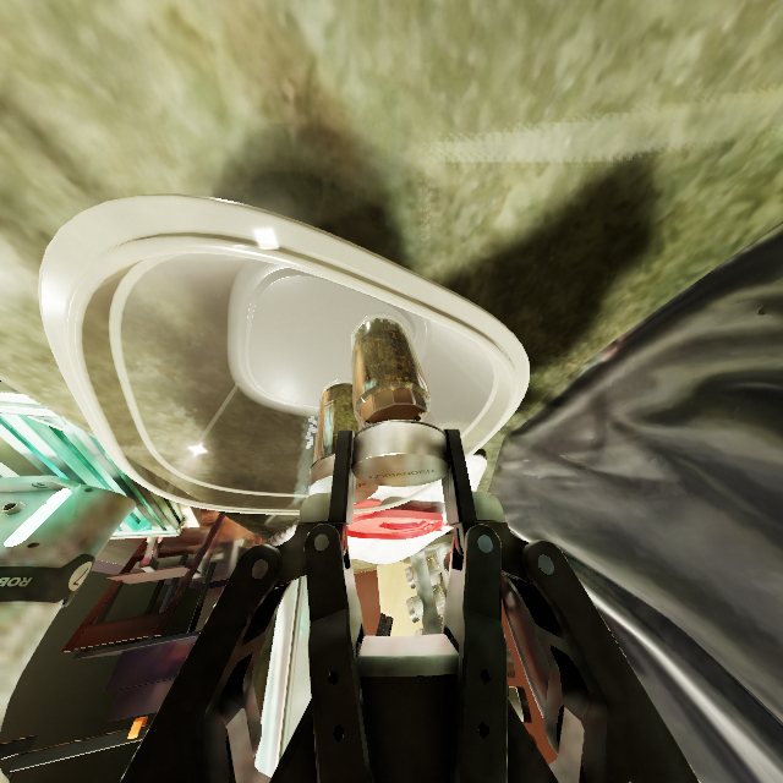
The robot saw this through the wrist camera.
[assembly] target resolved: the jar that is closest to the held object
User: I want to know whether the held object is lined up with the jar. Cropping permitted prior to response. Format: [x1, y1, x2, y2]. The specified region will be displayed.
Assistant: [350, 340, 500, 490]
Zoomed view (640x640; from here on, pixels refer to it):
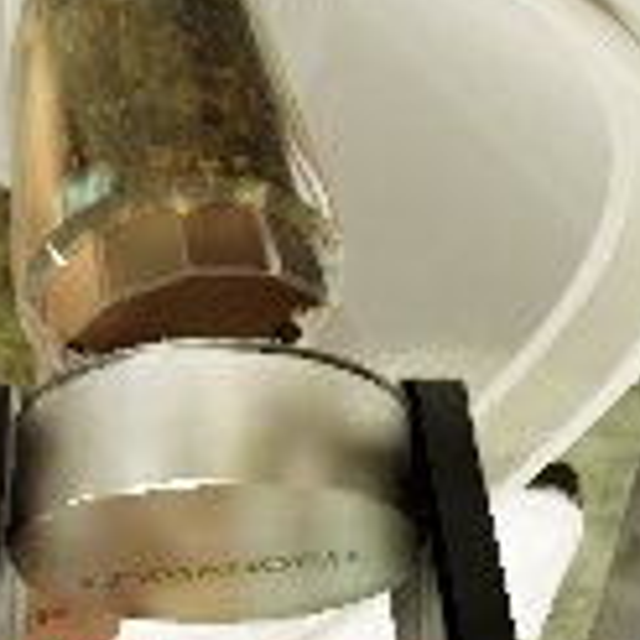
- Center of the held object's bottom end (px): (212, 437)
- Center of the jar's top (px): (200, 378)
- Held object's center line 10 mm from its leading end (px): (216, 525)
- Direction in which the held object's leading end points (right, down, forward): [-0.02, -0.80, 0.61]
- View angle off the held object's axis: 65.0 degrees
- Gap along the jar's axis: 7 mm
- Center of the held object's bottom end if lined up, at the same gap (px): (209, 427)
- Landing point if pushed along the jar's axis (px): (203, 389)
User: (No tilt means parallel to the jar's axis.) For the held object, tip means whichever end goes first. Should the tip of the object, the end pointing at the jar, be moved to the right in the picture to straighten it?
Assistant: No
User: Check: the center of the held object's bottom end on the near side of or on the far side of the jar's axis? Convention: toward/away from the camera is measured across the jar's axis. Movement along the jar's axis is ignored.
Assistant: Far side
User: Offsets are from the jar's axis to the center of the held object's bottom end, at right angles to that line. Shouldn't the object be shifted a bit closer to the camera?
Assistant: Yes
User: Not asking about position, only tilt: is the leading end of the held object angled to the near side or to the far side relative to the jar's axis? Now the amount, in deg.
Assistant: Near side, 7.2 degrees
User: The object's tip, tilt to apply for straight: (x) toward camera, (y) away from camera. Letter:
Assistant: y
